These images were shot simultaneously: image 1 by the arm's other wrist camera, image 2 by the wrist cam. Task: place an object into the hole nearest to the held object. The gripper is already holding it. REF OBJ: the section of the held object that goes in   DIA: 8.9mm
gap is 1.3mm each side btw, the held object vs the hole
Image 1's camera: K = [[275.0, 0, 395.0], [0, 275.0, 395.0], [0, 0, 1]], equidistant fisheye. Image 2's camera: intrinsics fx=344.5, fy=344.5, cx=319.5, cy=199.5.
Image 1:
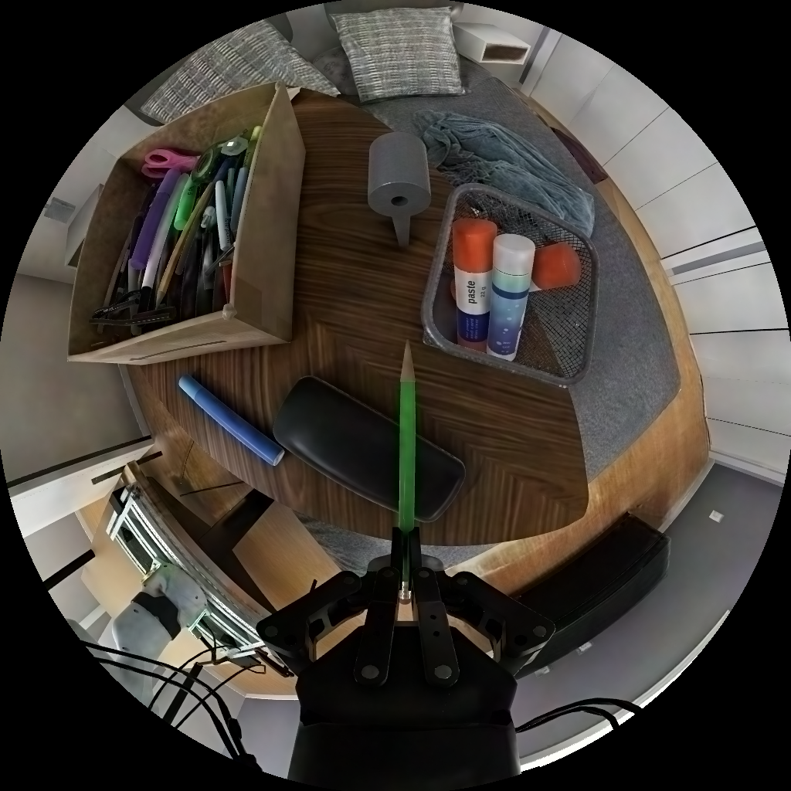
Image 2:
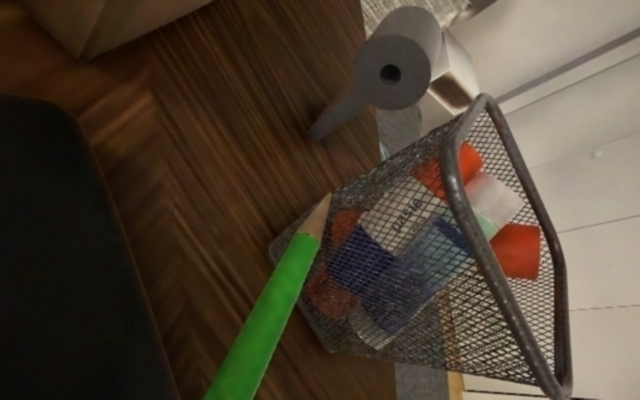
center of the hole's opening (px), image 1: (399, 201)
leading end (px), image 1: (407, 339)
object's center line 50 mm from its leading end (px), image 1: (407, 424)
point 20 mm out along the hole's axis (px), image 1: (400, 224)
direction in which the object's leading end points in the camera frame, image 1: [0.00, -1.00, 0.00]
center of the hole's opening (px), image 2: (390, 75)
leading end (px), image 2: (330, 194)
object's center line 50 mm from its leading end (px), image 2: (271, 312)
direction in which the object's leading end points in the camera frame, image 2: [0.32, -0.61, 0.73]
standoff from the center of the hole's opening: 95.7 mm
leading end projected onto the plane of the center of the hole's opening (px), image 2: (387, 83)
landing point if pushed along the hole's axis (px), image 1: (403, 204)
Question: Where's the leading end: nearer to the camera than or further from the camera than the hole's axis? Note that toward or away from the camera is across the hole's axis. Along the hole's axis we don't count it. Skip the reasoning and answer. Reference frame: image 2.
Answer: further
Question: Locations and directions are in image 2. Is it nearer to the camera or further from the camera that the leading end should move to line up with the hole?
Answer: nearer
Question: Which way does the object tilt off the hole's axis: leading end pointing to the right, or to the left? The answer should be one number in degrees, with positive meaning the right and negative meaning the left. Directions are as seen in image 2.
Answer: -1
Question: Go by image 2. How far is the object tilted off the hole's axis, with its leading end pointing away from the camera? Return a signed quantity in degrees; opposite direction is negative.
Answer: 4
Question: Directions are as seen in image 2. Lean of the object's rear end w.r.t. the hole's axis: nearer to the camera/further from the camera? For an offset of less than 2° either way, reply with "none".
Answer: nearer
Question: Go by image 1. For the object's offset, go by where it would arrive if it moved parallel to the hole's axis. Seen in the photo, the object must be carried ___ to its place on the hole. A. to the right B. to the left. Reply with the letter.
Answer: B
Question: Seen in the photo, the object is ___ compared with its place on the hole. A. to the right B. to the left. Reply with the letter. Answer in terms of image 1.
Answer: A
